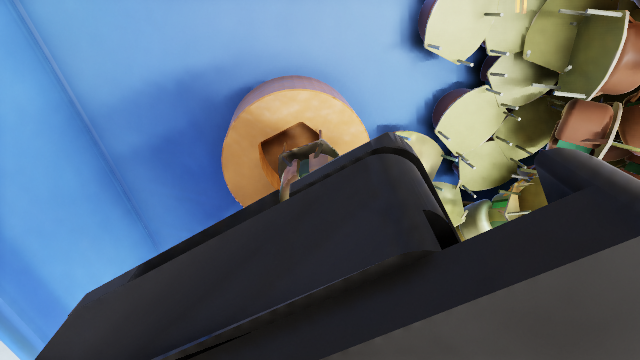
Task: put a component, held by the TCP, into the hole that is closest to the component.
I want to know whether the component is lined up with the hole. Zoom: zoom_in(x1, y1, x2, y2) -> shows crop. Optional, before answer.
zoom_in(220, 70, 390, 240)
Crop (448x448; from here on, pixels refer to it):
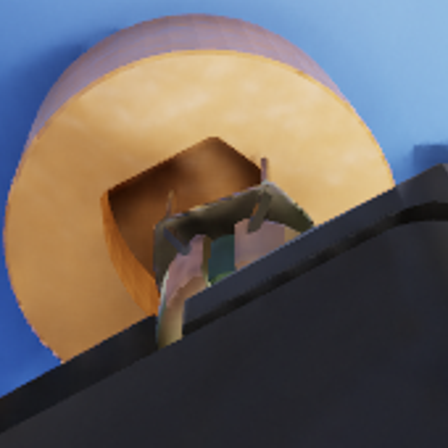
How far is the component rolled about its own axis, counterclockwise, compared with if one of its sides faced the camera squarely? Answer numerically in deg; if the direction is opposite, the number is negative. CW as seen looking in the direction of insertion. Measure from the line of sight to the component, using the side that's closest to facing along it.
20
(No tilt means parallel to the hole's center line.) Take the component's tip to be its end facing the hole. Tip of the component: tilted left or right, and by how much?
Right by 6°
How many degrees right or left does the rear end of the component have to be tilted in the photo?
6° right.
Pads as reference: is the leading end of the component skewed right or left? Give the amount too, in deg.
Unclear from this view: somewhere between 7 degrees left and 22 degrees right. A closer look or another angle would help.
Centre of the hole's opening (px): [207, 250]
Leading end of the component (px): [250, 250]
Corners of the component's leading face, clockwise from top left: [167, 191], [267, 155], [326, 305], [234, 335]
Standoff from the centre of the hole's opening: 1.4 mm
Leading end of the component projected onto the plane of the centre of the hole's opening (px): [249, 247]
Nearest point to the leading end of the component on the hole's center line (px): [208, 253]
